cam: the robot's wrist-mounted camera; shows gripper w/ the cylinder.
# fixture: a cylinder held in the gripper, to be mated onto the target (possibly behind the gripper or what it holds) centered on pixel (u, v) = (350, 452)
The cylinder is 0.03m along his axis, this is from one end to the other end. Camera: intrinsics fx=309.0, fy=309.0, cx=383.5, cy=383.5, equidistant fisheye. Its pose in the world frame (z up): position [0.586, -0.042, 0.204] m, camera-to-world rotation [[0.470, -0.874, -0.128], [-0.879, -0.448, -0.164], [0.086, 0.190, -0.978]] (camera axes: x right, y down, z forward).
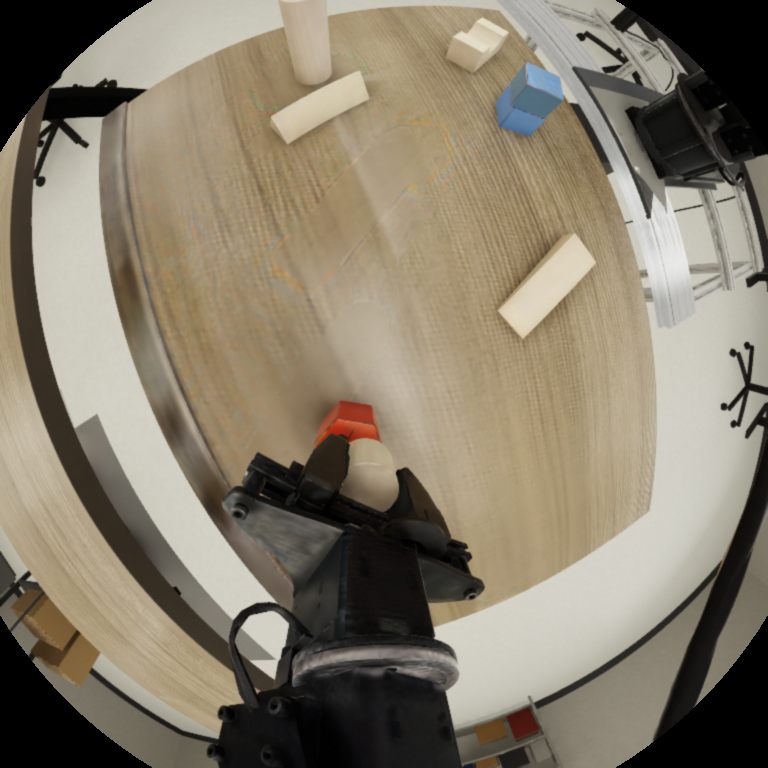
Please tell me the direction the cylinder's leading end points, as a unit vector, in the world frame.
[0.01, 0.01, -1.00]

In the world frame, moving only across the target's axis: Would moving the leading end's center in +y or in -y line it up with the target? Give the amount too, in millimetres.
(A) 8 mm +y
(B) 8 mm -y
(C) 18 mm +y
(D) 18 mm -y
A

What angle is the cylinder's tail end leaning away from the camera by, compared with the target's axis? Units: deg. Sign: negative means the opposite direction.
0.5

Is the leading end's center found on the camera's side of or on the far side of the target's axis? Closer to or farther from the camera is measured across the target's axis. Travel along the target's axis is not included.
far side

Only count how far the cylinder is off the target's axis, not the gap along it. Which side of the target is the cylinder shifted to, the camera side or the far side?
The far side, 2 mm.

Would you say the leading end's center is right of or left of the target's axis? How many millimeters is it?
right, 8 mm

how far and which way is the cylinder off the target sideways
8 mm right
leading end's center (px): (364, 462)
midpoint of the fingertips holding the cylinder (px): (365, 469)
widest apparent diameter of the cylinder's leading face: 54 px
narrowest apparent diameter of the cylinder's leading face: 48 px
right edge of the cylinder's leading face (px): (391, 462)
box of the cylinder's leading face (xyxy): [337, 437, 391, 486]
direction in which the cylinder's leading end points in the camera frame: [-0.09, -0.20, 0.98]
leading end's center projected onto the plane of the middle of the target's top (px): (364, 455)
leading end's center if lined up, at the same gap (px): (349, 459)
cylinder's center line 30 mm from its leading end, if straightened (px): (366, 491)
